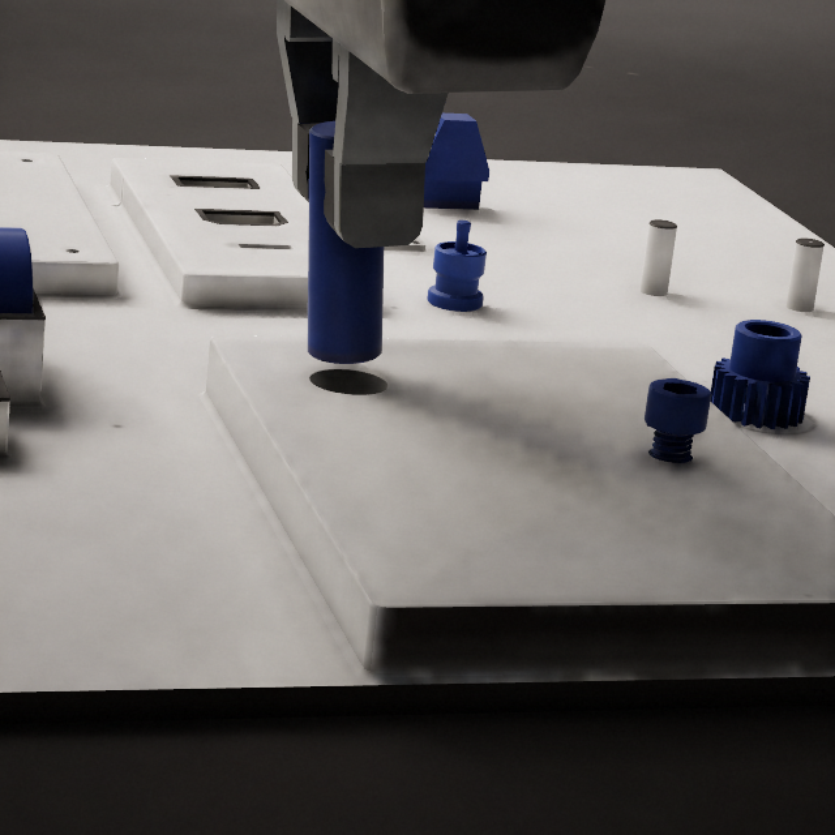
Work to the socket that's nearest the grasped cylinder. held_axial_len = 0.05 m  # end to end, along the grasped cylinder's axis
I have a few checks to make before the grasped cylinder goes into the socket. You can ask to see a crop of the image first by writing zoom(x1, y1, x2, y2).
zoom(250, 220, 460, 430)
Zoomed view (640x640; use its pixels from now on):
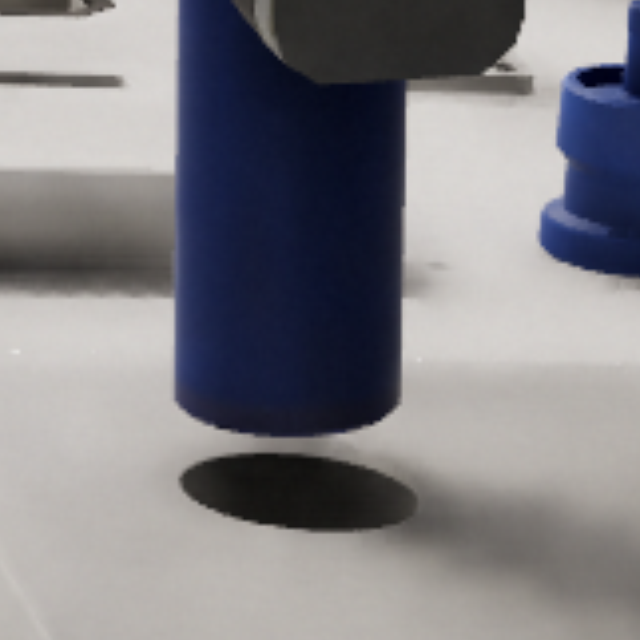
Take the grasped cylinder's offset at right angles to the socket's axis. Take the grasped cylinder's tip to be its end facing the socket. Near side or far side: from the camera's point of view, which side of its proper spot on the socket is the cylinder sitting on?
Far side
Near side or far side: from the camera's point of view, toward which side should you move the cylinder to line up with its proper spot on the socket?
Near side
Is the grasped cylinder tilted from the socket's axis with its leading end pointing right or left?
Right
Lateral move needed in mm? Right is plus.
1.5 mm
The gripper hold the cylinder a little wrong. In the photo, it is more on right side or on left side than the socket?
Left side
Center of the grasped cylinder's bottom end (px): (286, 403)
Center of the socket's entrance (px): (299, 490)
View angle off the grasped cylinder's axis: 72°
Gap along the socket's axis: 4.5 mm
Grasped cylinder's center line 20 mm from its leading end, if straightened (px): (314, 134)
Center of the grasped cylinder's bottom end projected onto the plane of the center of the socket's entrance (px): (280, 462)
